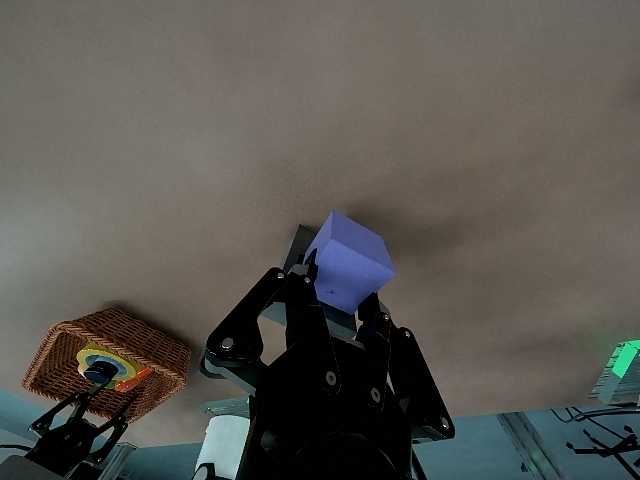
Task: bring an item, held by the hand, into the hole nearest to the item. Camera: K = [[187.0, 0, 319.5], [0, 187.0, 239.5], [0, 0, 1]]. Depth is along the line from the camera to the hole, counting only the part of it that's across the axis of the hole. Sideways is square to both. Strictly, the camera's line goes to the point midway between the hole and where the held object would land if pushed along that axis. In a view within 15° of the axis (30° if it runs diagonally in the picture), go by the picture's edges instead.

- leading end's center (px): x=326, y=281
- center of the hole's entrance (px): x=320, y=281
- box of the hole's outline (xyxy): [289, 253, 346, 316]
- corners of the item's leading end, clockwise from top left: x=305, y=252, x=349, y=274, x=352, y=316, x=295, y=290
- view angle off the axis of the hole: 56 degrees
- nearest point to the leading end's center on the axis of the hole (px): x=322, y=279
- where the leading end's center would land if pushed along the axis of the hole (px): x=324, y=283
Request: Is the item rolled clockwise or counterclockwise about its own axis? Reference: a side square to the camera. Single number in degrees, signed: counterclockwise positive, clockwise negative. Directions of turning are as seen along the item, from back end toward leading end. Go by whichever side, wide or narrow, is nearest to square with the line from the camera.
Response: 23
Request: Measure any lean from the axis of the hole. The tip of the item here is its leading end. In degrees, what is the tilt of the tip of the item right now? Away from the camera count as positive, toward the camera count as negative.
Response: +5°
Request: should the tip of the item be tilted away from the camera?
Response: no
